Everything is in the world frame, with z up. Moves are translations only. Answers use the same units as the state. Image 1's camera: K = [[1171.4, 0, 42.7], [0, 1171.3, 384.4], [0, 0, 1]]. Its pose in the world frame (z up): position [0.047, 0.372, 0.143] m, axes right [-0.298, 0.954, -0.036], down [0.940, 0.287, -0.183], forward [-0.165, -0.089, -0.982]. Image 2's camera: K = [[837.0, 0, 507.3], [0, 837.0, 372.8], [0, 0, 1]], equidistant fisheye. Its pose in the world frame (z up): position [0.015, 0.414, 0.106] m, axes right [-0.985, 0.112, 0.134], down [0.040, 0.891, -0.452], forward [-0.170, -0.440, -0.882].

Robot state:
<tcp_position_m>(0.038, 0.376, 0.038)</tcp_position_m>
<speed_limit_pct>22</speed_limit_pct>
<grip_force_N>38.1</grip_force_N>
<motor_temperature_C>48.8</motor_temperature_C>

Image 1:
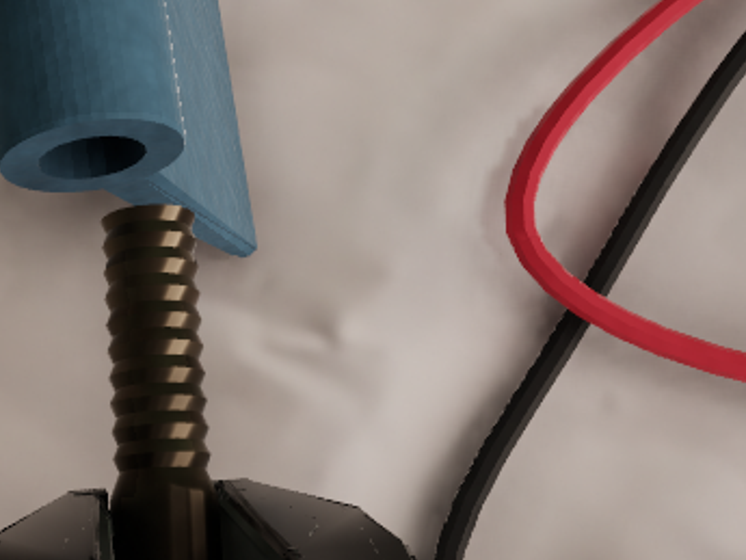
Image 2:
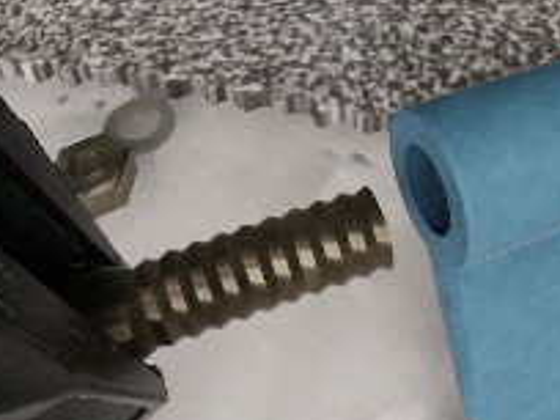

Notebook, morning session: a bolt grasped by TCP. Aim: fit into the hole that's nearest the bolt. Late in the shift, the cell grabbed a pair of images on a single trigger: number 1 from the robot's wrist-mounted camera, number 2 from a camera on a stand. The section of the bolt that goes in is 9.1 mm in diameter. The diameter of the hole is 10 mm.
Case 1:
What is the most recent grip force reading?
38.1 N

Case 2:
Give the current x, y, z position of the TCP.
(0.038, 0.376, 0.038)

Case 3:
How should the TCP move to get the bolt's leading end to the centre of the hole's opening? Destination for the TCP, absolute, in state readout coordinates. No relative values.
(0.033, 0.369, 0.035)

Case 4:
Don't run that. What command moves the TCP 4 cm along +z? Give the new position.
(0.038, 0.376, 0.078)
